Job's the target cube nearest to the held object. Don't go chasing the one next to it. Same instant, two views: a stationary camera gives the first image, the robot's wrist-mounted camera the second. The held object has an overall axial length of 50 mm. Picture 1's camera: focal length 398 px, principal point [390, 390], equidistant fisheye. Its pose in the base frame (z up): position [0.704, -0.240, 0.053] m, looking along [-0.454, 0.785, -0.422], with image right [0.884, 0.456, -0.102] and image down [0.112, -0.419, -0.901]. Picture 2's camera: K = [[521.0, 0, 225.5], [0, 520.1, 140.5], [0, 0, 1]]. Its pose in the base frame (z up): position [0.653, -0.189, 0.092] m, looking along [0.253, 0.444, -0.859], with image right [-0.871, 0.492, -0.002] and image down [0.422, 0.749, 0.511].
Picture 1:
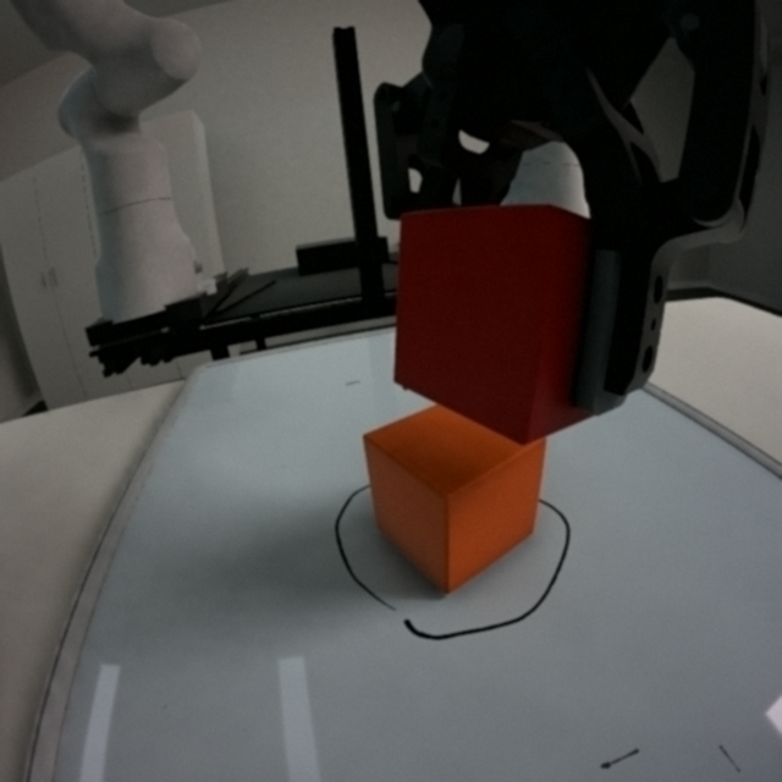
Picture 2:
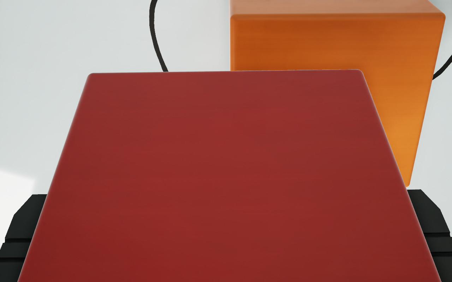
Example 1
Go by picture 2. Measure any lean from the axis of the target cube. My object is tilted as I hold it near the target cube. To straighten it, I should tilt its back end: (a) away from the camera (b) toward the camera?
b
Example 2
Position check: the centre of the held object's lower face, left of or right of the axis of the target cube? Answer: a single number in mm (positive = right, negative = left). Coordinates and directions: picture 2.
-25.5
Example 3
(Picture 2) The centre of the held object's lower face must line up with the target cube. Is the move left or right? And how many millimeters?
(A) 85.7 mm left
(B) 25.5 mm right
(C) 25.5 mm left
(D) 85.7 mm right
B
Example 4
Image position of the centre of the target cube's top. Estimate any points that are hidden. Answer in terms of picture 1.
[453, 434]
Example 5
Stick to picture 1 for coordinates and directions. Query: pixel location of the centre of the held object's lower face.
[509, 395]
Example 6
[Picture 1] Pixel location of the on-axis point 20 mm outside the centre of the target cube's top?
[451, 385]
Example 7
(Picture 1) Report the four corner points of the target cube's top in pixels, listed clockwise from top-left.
[361, 433], [457, 392], [548, 434], [446, 498]
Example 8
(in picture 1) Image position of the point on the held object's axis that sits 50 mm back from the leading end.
[526, 221]
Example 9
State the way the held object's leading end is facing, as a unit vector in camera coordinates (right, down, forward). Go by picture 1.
[-0.04, 0.95, 0.32]
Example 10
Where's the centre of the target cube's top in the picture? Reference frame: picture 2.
[329, 111]
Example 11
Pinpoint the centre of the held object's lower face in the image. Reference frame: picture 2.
[226, 167]
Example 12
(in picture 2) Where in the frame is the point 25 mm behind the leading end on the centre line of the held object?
[227, 265]
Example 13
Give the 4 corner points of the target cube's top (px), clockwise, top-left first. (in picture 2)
[229, 16], [448, 14], [410, 190], [230, 191]
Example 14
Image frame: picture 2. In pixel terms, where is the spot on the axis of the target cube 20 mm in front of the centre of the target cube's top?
[344, 153]
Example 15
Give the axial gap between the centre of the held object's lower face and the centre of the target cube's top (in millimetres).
25.1 mm
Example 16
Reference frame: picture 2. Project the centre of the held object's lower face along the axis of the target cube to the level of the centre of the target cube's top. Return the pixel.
[226, 112]
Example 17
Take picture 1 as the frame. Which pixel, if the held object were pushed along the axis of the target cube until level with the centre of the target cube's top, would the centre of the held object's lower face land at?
[506, 464]
